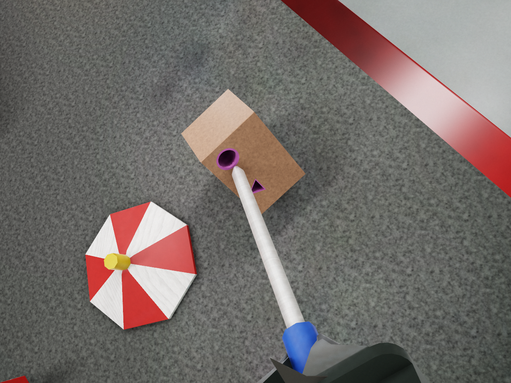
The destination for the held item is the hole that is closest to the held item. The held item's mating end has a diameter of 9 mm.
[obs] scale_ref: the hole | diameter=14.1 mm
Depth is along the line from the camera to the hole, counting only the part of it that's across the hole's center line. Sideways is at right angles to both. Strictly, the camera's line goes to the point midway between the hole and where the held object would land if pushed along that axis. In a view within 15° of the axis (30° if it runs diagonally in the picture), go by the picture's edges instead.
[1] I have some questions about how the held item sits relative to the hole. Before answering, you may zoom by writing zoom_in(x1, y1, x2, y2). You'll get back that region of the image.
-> zoom_in(200, 110, 300, 210)
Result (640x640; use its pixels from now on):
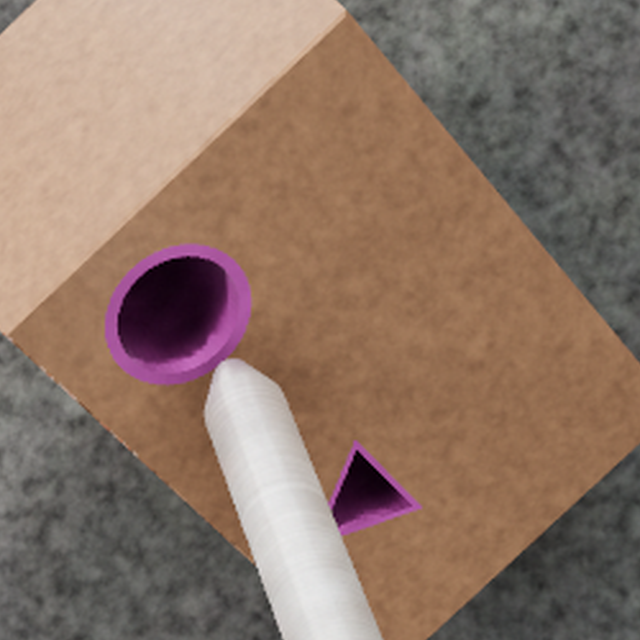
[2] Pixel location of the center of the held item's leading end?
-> (230, 372)
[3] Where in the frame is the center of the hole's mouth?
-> (178, 315)
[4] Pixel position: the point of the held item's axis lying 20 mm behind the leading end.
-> (272, 482)
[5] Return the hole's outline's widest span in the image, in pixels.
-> 130
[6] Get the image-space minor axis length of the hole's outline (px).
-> 108
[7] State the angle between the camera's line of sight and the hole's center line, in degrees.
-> 34
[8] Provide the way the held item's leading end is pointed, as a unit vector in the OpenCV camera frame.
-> [-0.25, -0.61, 0.75]
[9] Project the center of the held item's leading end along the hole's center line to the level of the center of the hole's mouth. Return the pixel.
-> (223, 363)
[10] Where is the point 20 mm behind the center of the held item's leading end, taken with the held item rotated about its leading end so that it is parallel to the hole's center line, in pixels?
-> (301, 460)
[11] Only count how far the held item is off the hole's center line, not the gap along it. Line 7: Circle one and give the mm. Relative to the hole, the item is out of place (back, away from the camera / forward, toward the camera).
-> Back, away from the camera, 9 mm
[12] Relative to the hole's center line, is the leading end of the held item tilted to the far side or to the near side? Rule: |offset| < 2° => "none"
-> none
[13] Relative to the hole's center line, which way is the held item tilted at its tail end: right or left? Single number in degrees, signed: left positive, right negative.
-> 11
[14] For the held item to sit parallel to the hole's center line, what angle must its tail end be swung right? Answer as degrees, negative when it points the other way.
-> 11
